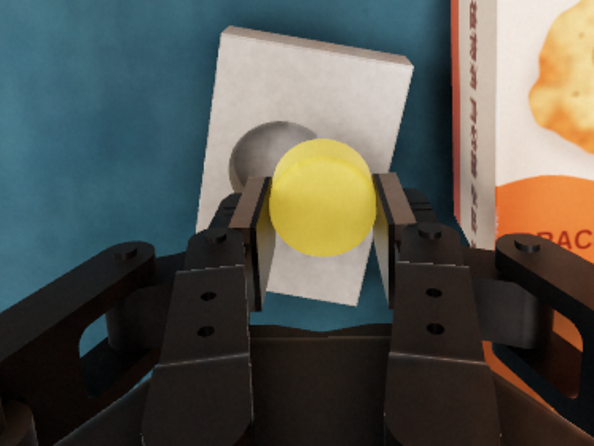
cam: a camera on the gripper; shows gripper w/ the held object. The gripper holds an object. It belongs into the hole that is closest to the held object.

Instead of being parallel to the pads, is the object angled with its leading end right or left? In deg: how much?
left, 1°
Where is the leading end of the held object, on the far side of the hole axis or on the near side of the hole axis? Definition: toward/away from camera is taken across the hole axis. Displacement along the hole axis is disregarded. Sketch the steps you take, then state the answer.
Leading end at (322, 186), hole at (281, 171)
Gap along the axis ≈ 11.6 mm
Pushed straight in, it lands at (321, 171)
Its miss has a component of 3.4 px to the near side
Scale that way ≈ 2.77 px/mm
Offset = 3.4 / 2.77 = 1.2 mm
Final answer: near side
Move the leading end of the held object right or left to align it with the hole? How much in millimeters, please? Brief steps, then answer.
Leading end at (322, 186), hole at (281, 171)
Gap along the axis ≈ 11.6 mm
Pushed straight in, it lands at (321, 171)
Its miss has a component of 40.1 px right
Scale that way ≈ 3.0 px/mm
Offset = 40.1 / 3.0 = 13.4 mm
Final answer: left, 13.4 mm
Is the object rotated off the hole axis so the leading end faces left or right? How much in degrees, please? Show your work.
Leading end at (322, 186)
10 mm back along its center line: (322, 199)
If it were straight, that would be at (322, 200)
The difference has a component of 0.1 px left
At about 3.41 px/mm, that's 0.1 / 3.41 = 0.0 mm
Its rear end leans asin(0.0 / 10) = 0° that way
Final answer: 0°
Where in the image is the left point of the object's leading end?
(272, 182)
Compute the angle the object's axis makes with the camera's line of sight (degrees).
22°
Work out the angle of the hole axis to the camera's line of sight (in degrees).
24°
